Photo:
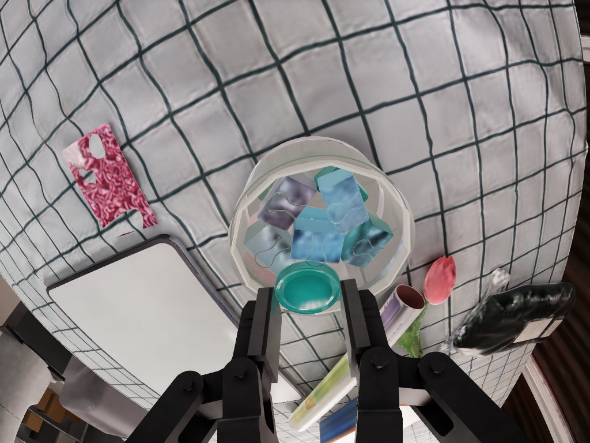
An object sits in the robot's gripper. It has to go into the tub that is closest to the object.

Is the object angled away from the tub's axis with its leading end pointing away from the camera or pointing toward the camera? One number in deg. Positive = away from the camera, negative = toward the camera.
0
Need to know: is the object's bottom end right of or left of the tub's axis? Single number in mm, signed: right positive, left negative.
-9.5
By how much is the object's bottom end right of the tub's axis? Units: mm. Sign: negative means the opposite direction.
-9.5
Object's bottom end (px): (307, 284)
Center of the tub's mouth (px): (323, 252)
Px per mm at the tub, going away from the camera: 1.6
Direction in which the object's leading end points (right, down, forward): [0.01, -0.51, 0.86]
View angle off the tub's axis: 37°
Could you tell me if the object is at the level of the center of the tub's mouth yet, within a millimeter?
No
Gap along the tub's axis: 22.2 mm
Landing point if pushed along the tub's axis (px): (305, 255)
